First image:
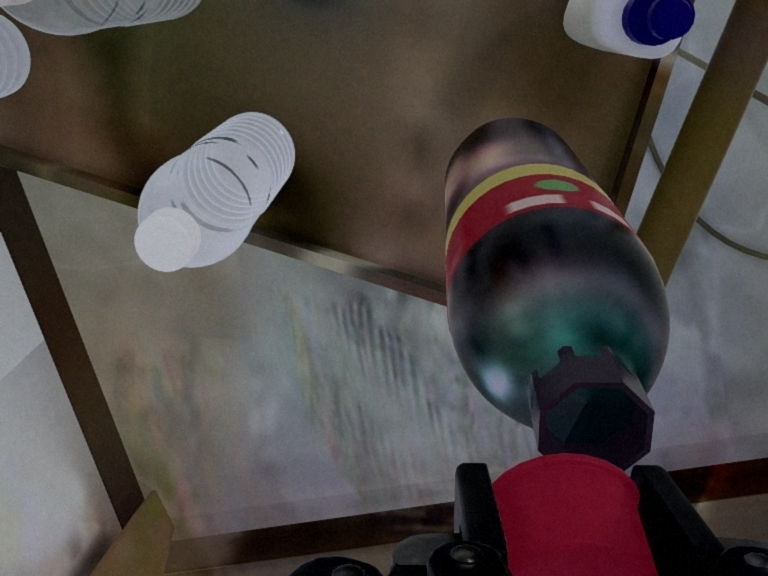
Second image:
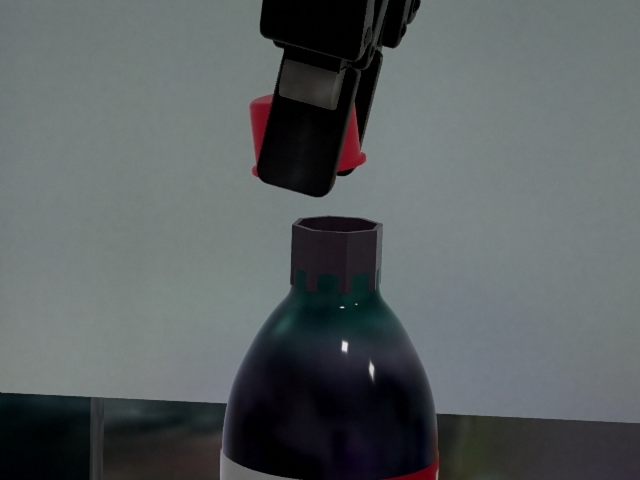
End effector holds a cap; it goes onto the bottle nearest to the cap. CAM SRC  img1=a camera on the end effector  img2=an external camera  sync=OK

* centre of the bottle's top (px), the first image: [595, 431]
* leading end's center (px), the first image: [559, 511]
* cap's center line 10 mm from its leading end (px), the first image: [567, 550]
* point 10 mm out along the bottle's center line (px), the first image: [604, 458]
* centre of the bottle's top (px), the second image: [337, 223]
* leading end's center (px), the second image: [309, 167]
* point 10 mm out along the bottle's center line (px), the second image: [339, 188]
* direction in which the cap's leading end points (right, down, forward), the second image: [0.12, 0.98, 0.19]
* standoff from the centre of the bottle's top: 0.014 m
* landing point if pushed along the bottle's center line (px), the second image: [307, 214]
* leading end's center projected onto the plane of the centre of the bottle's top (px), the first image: [550, 472]

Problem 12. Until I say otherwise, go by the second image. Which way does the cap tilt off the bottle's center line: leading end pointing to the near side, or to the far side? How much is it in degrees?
1 degree to the near side

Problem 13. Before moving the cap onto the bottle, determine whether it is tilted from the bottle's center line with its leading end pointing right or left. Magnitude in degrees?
9 degrees right

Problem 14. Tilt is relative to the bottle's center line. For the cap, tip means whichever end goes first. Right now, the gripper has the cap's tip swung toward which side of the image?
Right

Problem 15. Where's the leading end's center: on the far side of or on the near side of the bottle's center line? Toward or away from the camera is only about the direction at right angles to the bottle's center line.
far side

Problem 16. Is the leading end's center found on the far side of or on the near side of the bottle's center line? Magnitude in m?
0.011 m to the far side

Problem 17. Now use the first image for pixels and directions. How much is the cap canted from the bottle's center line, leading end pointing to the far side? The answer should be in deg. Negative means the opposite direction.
-9
